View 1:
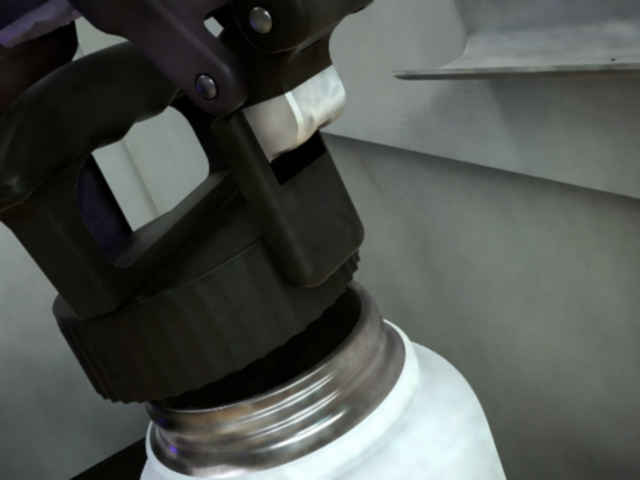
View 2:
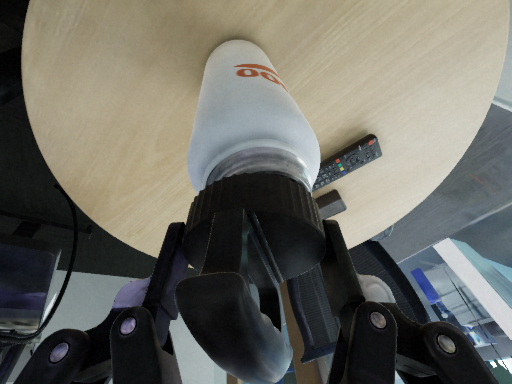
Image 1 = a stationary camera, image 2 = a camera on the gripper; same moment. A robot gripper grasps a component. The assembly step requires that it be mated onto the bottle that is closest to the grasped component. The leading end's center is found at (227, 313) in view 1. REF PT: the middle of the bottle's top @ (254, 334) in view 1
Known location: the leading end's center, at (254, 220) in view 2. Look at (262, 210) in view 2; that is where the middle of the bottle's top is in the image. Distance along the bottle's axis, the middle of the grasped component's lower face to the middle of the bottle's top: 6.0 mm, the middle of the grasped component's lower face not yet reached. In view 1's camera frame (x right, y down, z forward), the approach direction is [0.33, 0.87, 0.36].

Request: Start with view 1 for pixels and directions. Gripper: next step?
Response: Swing the component's tail end 5 deg right and 4 deg closer to the camera, pivoting on its leading end. Move the component 3.7 mm right and 3.9 mm closer to the camera. Then slide it straight on.
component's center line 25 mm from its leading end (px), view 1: (178, 222)
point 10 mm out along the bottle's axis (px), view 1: (238, 298)
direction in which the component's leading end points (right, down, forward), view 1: [0.42, 0.86, 0.31]
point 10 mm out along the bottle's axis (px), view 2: (265, 224)
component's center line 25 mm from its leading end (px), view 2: (254, 263)
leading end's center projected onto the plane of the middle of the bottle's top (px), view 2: (253, 211)
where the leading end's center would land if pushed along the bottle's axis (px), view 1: (237, 334)
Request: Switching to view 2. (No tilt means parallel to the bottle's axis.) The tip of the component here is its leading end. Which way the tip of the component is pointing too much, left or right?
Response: It points too much to the right.
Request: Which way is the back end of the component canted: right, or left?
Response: It's canted left.
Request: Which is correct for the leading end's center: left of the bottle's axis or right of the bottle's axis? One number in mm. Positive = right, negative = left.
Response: -5.4
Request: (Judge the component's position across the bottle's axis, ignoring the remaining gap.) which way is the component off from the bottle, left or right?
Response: left
